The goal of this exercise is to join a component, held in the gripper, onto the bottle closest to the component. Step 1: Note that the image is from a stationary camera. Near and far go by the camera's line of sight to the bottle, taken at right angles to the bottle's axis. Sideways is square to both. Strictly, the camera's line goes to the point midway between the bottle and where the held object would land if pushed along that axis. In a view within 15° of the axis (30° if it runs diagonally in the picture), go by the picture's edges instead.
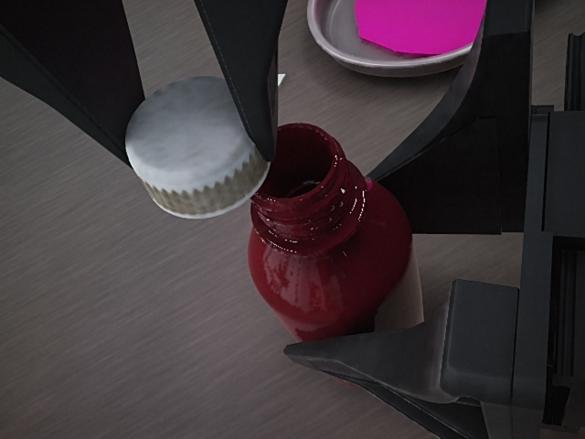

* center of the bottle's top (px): x=290, y=160
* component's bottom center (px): x=208, y=164
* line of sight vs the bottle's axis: 37 deg
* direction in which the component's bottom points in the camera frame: [0.17, 0.53, 0.83]
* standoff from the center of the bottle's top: 11.5 mm
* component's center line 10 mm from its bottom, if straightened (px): x=191, y=140
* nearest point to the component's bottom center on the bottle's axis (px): x=277, y=133
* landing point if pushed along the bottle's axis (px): x=225, y=189
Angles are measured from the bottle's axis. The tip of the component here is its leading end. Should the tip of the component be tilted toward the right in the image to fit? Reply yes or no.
yes
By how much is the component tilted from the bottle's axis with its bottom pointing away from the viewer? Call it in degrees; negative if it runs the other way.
-1
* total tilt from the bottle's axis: 5 deg
